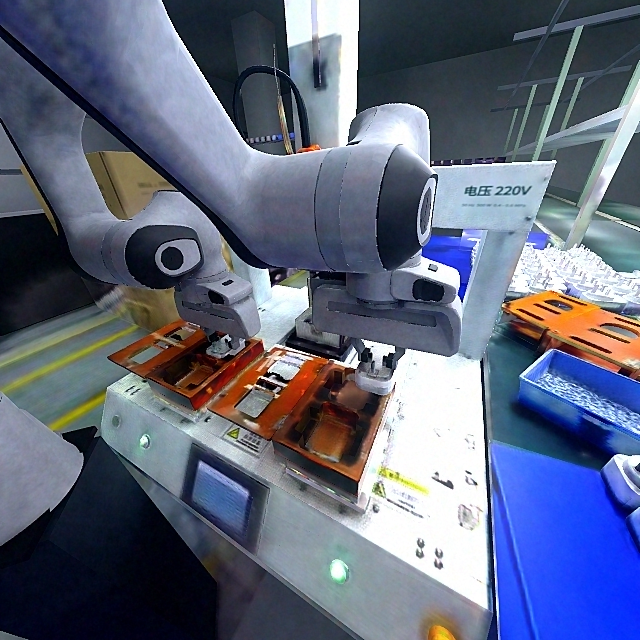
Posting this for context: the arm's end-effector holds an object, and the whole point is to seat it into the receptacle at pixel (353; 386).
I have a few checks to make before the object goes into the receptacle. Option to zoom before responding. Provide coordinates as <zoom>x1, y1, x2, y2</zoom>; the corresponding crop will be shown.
<zoom>300, 300, 460, 460</zoom>
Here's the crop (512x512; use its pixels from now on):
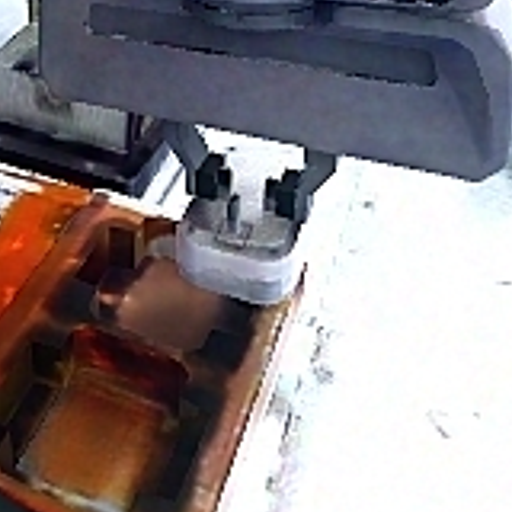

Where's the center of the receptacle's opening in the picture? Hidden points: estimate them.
x=171, y=276

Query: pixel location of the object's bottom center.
x=250, y=242

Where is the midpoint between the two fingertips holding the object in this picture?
x=248, y=203

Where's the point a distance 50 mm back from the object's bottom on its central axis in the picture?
x=251, y=164

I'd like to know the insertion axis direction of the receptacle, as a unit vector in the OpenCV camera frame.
[0.04, 0.86, 0.51]

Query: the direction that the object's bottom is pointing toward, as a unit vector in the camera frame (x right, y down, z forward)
[0.11, 0.84, 0.53]

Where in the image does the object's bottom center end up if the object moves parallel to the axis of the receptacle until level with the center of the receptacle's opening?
x=245, y=287

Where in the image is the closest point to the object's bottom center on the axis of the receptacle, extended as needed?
x=172, y=232
